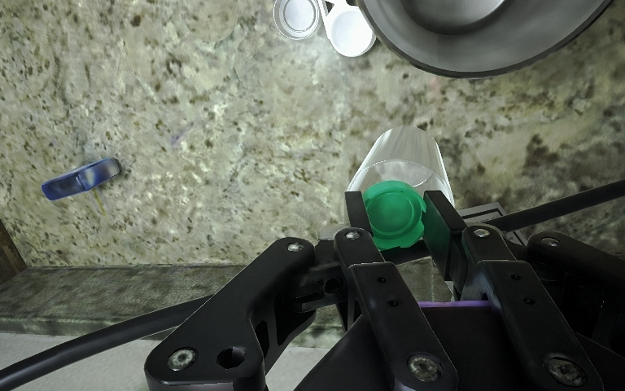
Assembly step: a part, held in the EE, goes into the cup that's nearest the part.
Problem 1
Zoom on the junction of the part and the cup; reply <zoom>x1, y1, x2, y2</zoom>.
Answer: <zoom>270, 70, 500, 300</zoom>
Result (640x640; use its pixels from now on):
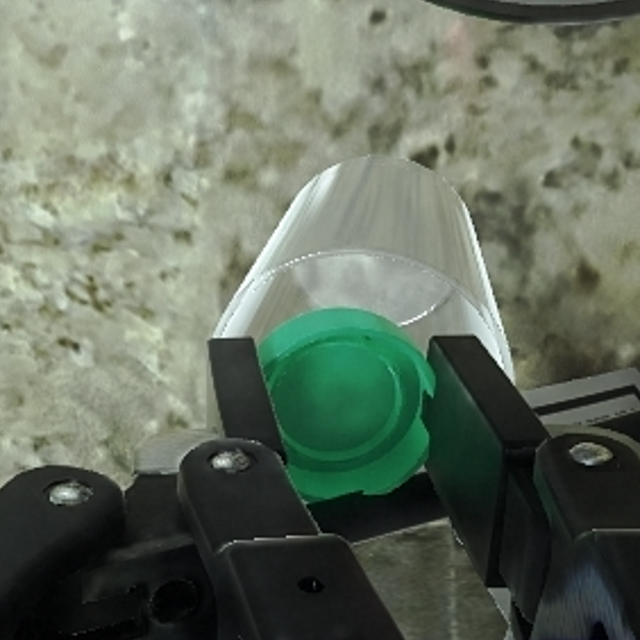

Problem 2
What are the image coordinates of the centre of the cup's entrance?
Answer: [354, 390]

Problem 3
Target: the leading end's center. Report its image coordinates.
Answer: [332, 393]

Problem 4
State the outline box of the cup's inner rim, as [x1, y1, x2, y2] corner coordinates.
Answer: [213, 256, 505, 512]

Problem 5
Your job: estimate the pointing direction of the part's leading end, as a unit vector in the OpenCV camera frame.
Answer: [0.01, -0.38, 0.92]

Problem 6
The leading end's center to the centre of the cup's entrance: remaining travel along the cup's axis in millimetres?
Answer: 16.3 mm

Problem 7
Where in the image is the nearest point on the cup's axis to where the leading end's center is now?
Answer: [347, 436]

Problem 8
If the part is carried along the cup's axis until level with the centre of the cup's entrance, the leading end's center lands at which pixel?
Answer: [340, 350]

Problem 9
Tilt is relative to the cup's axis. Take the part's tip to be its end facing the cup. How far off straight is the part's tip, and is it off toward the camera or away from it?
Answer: 4°, away from the camera

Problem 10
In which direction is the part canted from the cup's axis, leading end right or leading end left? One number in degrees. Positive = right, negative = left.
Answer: -14

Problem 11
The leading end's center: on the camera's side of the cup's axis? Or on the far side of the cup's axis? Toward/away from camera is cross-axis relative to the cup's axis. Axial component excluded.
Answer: Camera's side

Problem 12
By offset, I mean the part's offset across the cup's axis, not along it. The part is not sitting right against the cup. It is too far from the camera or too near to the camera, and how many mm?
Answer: Too near to the camera, by 7.2 mm.

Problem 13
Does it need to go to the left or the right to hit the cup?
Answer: right

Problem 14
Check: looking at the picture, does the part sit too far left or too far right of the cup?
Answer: Too far left
